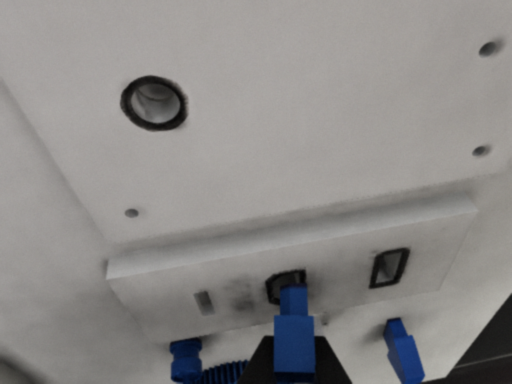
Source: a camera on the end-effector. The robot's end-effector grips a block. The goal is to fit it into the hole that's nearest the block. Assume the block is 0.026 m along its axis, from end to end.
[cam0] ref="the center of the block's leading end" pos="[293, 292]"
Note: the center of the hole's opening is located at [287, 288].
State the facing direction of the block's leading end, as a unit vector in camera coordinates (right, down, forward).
[0.04, -0.83, 0.56]

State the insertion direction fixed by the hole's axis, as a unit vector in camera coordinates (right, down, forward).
[-0.15, -0.71, 0.69]

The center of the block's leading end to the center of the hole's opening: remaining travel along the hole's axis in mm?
3 mm

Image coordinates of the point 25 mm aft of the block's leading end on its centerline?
[294, 372]

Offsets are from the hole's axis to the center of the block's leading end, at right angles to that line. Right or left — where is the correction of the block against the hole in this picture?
Left

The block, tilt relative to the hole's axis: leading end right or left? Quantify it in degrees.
Right, 12.6°

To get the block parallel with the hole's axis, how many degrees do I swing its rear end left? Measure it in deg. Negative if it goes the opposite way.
-12.6

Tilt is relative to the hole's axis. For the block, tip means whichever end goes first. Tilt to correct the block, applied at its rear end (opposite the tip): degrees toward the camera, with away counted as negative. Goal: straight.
8.5°

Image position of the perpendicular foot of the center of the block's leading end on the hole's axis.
[289, 296]

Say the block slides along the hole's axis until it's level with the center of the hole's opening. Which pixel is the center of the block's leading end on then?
[291, 284]
